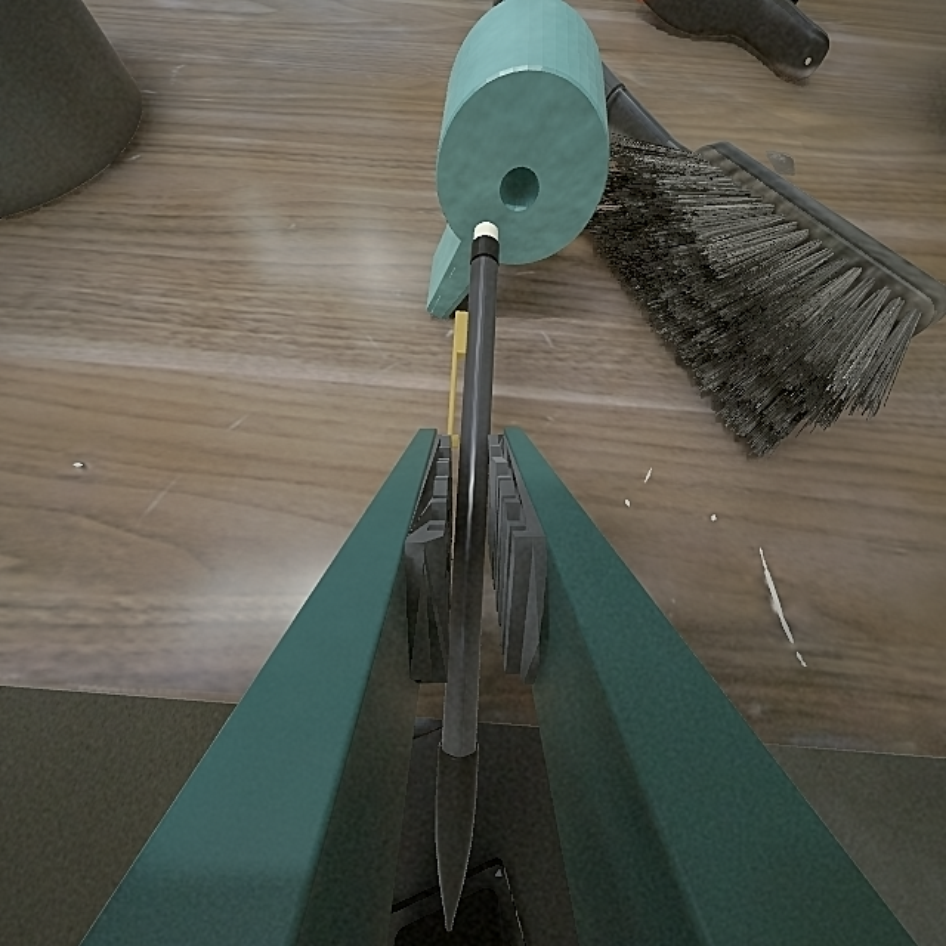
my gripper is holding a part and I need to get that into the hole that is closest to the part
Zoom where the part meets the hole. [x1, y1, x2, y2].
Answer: [400, 120, 650, 370]
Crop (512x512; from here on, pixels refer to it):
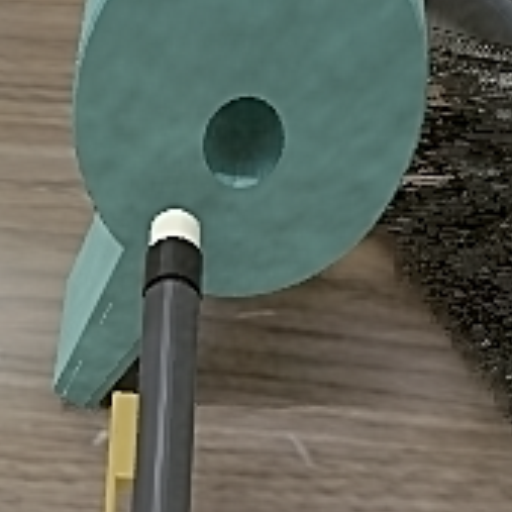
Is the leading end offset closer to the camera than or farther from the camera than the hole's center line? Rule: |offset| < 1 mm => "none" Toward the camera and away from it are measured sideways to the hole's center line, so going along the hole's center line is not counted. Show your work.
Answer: Leading end at [175, 226], hole at [243, 144]
Gap along the axis ≈ 15.8 mm
Pushed straight in, it lands at [182, 140]
Its miss has a component of 2.9 px closer to the camera
Scale that way ≈ 8.39 px/mm
Offset = 2.9 / 8.39 = 0.3 mm
=> none
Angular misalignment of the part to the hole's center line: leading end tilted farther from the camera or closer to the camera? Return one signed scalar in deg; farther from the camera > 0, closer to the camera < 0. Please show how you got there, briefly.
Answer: Leading end at [175, 226]
30 mm back along its center line: [163, 446]
If it were straight, that would be at [160, 419]
The difference has a component of 29.9 px farther from the camera
At about 6.1 px/mm, that's 29.9 / 6.1 = 4.9 mm
Its rear end leans asin(4.9 / 30) = 9° that way, so its leading end points closer to the camera
=> -9
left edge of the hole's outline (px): [202, 143]
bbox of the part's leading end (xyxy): [151, 204, 200, 246]
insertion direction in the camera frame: [0.07, -0.95, 0.30]
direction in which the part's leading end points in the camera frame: [0.05, -0.99, 0.14]
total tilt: 9 degrees
